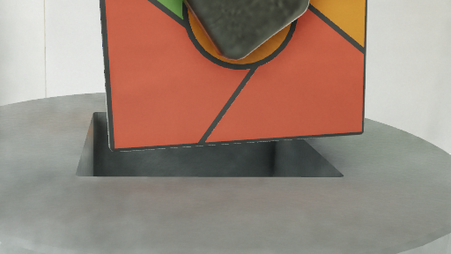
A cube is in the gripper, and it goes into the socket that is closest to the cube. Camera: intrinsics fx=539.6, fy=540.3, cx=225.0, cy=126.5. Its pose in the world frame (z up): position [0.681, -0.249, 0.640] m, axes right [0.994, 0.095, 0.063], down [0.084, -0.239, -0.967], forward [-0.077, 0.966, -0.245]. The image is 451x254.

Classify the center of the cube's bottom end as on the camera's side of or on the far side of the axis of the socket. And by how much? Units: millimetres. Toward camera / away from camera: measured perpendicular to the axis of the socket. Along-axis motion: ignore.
2 mm to the far side
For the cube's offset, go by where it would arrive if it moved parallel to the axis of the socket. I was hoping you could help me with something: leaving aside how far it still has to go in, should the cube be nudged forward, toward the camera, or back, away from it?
forward
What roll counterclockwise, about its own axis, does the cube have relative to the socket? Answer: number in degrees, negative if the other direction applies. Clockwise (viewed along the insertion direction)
2
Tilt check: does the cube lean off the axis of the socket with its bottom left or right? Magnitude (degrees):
5° right
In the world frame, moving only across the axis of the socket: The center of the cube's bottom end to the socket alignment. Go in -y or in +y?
-y
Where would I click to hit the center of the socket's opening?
(199, 139)
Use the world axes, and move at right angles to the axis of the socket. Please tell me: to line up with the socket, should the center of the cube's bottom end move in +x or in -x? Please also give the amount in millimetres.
5 mm -x
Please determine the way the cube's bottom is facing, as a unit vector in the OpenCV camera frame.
[0.02, 0.98, 0.19]
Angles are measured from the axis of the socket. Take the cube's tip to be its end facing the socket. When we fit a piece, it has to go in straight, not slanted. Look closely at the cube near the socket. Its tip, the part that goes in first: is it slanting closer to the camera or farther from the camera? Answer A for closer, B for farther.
A
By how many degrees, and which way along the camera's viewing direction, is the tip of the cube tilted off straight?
3° toward the camera
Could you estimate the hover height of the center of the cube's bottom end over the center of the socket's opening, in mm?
5
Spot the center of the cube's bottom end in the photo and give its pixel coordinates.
(218, 120)
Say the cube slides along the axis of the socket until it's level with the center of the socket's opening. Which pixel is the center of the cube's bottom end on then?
(217, 138)
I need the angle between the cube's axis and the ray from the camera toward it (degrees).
80
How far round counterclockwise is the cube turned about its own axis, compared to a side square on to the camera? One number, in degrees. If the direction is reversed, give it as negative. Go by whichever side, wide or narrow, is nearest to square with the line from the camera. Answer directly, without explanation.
11
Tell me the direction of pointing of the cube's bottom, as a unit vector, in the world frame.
[0.09, -0.05, -0.99]
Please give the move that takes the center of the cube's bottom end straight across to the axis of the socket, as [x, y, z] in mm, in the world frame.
[-4.6, -2.4, 0.0]
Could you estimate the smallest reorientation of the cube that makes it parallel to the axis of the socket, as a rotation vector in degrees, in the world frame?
[3, 5, 0]
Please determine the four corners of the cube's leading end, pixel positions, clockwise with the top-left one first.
(110, 110), (287, 100), (366, 135), (109, 153)
